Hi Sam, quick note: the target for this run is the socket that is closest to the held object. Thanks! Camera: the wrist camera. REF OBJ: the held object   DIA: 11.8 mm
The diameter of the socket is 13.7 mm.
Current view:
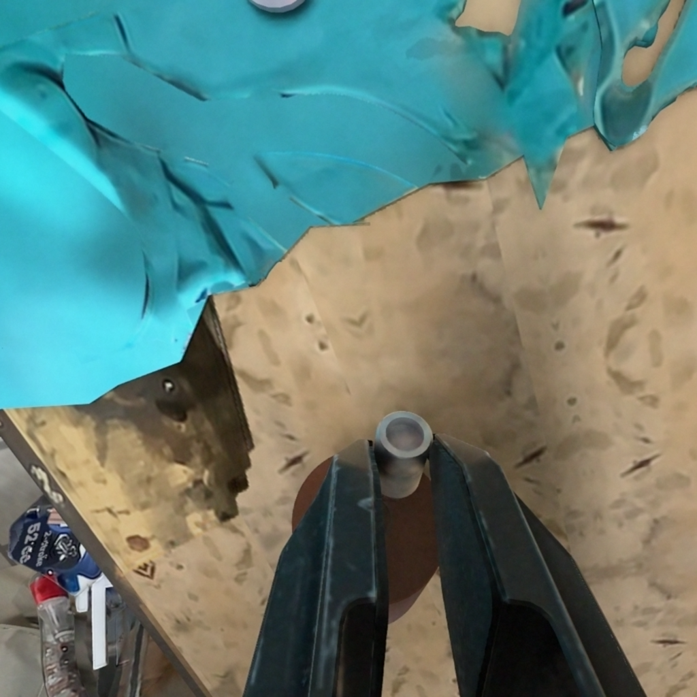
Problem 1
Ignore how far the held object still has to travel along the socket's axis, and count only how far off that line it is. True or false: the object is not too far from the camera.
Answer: True
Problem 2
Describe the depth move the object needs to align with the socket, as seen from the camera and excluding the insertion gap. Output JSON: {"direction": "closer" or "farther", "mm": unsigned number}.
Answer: {"direction": "farther", "mm": 4.0}
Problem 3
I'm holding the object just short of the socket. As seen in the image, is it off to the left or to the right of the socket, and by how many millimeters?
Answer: To the right, 4.3 mm
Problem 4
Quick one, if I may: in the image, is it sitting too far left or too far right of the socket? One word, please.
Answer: right
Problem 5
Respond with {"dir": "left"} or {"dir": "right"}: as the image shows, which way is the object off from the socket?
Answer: {"dir": "right"}
